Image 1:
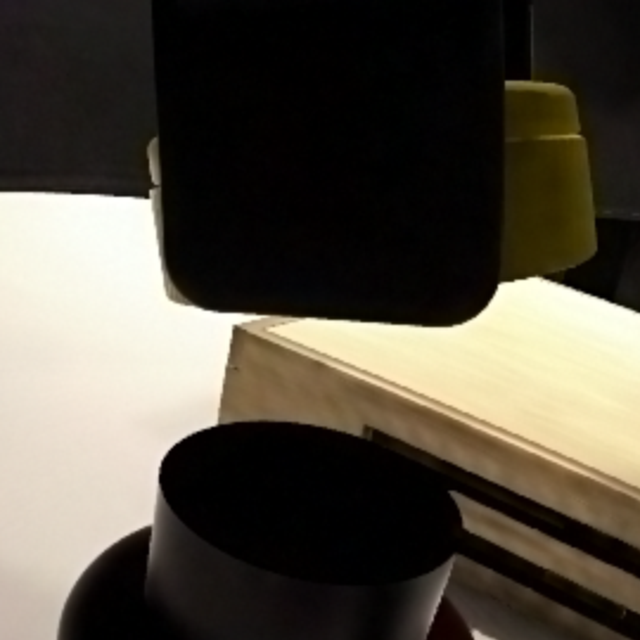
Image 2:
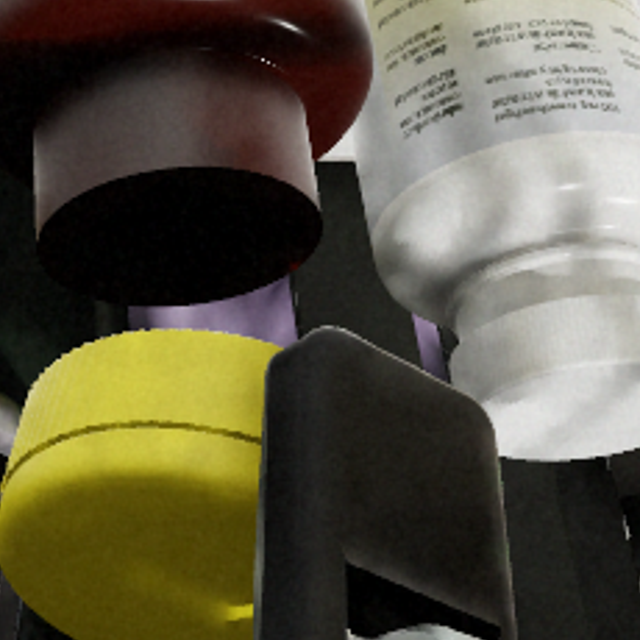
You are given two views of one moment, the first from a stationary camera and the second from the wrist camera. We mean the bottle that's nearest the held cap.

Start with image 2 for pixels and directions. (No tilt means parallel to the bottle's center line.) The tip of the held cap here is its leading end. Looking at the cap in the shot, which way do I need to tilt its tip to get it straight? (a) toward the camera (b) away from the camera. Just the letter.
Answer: a

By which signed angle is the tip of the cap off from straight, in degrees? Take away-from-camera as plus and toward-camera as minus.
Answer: +13°

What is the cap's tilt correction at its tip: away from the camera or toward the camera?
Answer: The tip needs 13° toward the camera.

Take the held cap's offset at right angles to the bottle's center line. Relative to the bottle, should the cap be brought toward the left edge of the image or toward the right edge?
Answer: It should be brought toward the left edge.

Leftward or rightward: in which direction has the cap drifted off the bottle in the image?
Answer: Rightward

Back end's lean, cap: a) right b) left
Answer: b

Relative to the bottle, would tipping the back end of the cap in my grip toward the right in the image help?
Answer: Yes

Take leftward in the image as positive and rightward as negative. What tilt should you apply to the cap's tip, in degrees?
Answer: 14°
